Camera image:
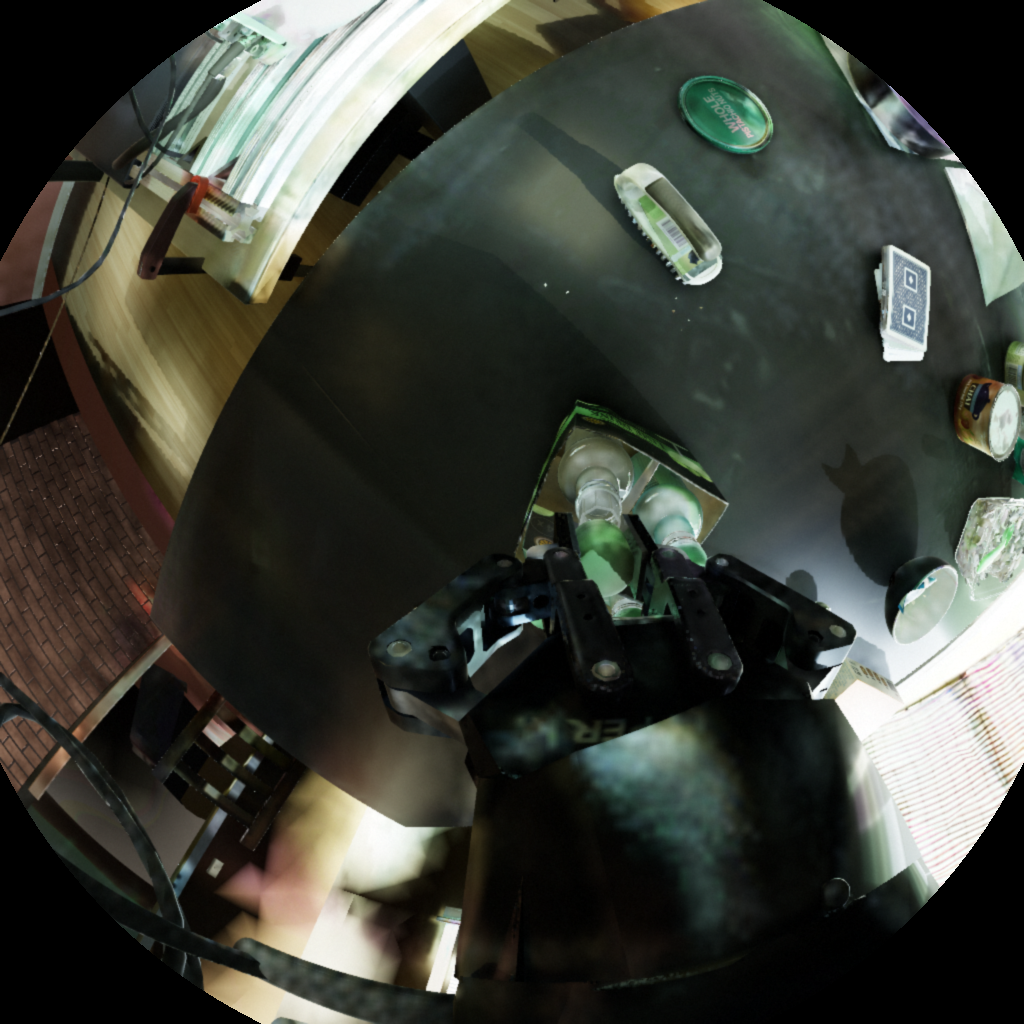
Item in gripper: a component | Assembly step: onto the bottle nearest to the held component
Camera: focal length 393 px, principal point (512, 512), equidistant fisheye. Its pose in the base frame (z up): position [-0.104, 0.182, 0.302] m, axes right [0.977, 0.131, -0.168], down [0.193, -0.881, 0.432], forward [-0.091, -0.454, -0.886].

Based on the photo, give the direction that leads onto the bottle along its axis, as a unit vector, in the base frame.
[0.00, 0.00, -1.00]
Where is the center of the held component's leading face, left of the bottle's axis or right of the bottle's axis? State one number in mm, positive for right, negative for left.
-1.9
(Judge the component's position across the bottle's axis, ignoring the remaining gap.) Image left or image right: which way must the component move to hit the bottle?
Image right
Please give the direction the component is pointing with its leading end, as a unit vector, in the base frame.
[-0.11, -0.09, -0.99]
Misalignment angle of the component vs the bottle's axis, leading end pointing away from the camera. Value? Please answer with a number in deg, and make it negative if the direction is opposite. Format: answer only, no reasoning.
3
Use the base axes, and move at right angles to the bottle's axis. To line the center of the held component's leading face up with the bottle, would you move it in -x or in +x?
+x
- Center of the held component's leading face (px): (596, 545)
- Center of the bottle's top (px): (599, 525)
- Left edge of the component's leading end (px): (568, 548)
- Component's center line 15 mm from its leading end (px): (601, 562)
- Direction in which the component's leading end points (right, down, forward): [0.05, -0.37, 0.93]
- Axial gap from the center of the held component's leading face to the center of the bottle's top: 18.1 mm
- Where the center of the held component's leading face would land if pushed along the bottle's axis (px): (595, 526)
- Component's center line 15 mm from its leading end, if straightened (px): (597, 564)
